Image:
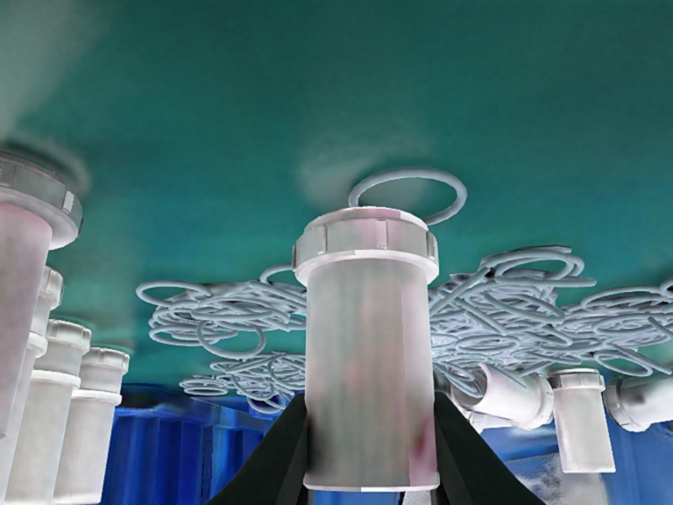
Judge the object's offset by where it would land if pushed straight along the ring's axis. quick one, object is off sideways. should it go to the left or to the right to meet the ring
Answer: to the right
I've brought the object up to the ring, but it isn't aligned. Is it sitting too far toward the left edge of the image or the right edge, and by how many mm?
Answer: The left edge, 8.9 mm
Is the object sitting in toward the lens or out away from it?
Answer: out
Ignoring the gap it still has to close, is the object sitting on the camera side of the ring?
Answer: No
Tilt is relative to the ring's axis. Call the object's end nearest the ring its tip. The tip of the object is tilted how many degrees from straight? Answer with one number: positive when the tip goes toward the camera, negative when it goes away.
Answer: +2.3°
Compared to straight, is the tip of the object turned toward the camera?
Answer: Yes
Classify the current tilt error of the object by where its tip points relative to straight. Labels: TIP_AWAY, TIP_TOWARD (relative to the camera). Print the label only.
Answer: TIP_TOWARD
